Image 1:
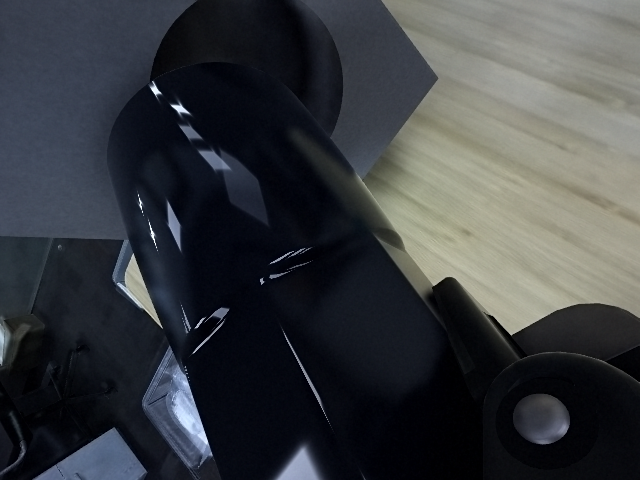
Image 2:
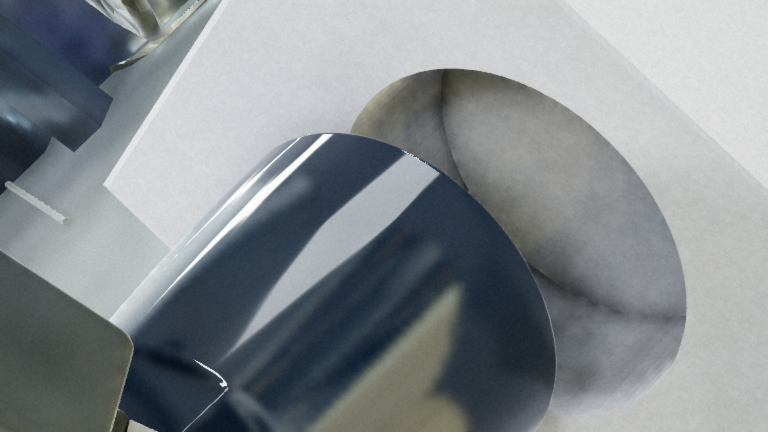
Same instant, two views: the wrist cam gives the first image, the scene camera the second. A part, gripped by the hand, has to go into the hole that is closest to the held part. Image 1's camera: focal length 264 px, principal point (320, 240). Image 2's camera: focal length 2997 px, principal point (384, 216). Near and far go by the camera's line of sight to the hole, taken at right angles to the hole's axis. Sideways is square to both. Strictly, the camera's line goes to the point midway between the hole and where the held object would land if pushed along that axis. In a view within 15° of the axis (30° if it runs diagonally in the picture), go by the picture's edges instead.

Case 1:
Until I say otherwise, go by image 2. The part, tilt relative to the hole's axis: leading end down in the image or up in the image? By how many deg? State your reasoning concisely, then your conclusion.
Leading end at (392, 299)
30 mm back along its center line: (306, 380)
If it were straight, that would be at (307, 381)
The difference has a component of 1.4 px up in the image
At about 5.19 px/mm, that's 1.4 / 5.19 = 0.3 mm
Its rear end leans asin(0.3 / 30) = 1° that way, so its leading end points down in the image
Answer: down, 1 deg
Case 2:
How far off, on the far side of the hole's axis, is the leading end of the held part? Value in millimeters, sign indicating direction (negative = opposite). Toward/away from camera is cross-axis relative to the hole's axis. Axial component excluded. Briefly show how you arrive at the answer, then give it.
Image 2: leading end at (392, 299), hole at (508, 246)
Image 1: leading end at (229, 171), hole at (262, 116)
Let g be the gap along the axis, d the offset away from image 2's camera, and s the offset downward in image 2
s ≈ -8.3 mm
In image 2 it looks 24.0 mm out along the axis: 0.73 g + 0.68 d + 0.01 s = 24.0
In image 1 it looks -24.0 mm across the axis (right is positive): -0.94 d + 0.35 s = -24.0
Solving: g = 12.1 mm, d = 22.4 mm
Answer: 22.4
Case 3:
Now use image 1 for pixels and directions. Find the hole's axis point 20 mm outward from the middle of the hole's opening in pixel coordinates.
(282, 141)
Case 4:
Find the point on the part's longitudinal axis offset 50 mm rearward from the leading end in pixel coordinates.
(281, 265)
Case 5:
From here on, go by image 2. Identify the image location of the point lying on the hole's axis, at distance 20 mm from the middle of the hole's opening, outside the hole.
(454, 299)
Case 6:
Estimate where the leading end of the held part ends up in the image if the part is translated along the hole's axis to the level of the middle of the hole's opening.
(424, 269)
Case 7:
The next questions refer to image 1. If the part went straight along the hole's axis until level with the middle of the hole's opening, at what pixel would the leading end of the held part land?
(220, 155)
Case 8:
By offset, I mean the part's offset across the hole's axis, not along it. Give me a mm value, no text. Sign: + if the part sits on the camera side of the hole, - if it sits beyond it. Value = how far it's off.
-4.2
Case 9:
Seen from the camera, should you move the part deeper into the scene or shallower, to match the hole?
Shallower
